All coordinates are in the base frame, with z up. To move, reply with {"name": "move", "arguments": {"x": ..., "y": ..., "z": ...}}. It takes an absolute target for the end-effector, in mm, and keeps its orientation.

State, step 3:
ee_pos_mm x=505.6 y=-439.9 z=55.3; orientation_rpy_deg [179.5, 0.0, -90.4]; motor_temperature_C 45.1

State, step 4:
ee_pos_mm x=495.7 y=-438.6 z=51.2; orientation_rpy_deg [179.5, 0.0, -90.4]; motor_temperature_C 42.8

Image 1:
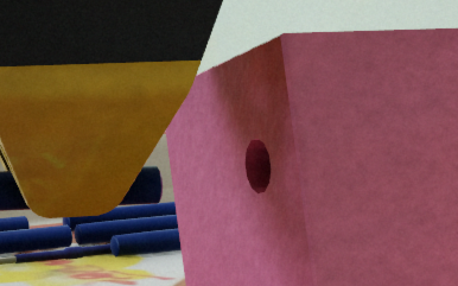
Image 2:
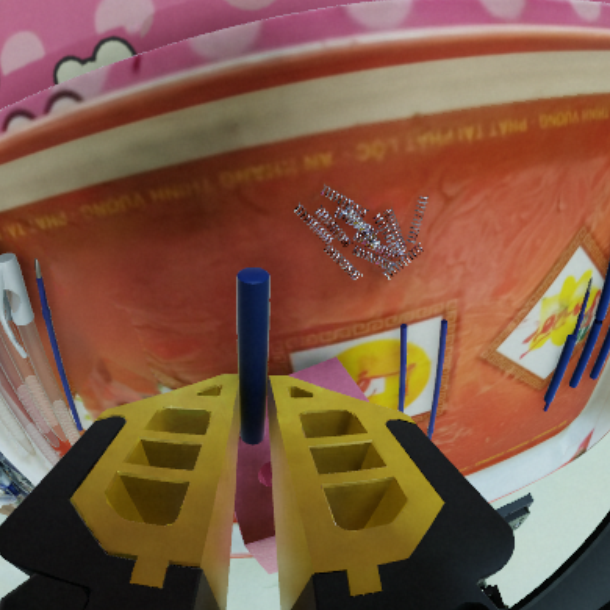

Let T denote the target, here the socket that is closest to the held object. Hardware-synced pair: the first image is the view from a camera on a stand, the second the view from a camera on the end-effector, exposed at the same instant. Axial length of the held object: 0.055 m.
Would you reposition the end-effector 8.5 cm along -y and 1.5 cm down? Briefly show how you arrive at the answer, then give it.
Now at x=495.7 y=-438.6 z=51.2
Move by x=0.0 y=-85.0 z=-15.0
x: 495.7 + 0.0 = 495.7
y: -438.6 - 85.0 = -523.6
z: 51.2 - 15.0 = 36.2
Answer: {"name": "move", "arguments": {"x": 495.7, "y": -523.6, "z": 36.2}}
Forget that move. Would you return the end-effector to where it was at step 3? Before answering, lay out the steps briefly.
Now at x=495.7 y=-438.6 z=51.2
Move by x=9.9 y=-1.3 z=4.1
x: 495.7 + 9.9 = 505.6
y: -438.6 - 1.3 = -439.9
z: 51.2 + 4.1 = 55.3
Answer: {"name": "move", "arguments": {"x": 505.6, "y": -439.9, "z": 55.3}}
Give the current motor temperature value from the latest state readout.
42.8 C
